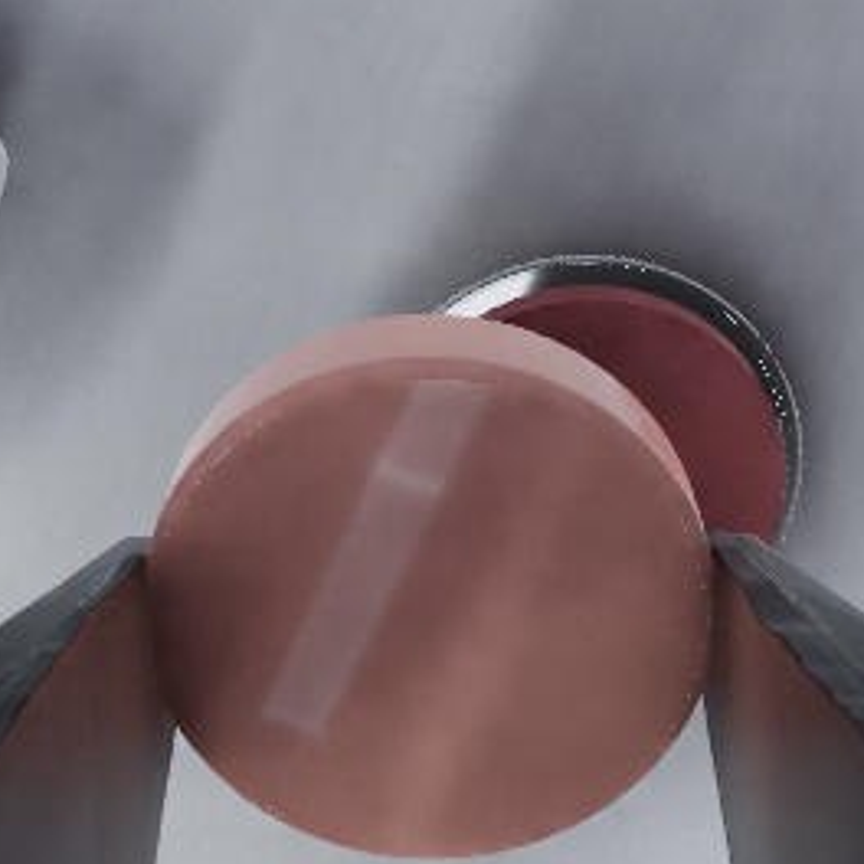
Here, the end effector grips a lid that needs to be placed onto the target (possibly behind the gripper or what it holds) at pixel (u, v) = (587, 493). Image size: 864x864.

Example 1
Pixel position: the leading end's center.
(430, 572)
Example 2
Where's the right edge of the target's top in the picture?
(788, 475)
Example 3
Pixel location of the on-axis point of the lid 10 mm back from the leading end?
(429, 619)
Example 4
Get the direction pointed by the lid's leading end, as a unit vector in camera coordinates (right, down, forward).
[-0.01, -0.25, 0.97]
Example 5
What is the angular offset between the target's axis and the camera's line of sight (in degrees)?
25
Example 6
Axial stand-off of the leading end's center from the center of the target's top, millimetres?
24.3 mm
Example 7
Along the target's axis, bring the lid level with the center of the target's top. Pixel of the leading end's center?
(435, 477)
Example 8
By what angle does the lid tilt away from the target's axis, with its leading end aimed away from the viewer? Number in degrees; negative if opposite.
0
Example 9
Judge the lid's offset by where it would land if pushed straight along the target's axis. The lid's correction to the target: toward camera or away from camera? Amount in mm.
Away from camera, 3.6 mm.
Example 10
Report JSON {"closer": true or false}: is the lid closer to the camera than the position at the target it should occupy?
{"closer": true}
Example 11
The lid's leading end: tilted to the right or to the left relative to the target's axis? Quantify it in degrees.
0°
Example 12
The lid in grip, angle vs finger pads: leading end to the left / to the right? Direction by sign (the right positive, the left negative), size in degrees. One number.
0
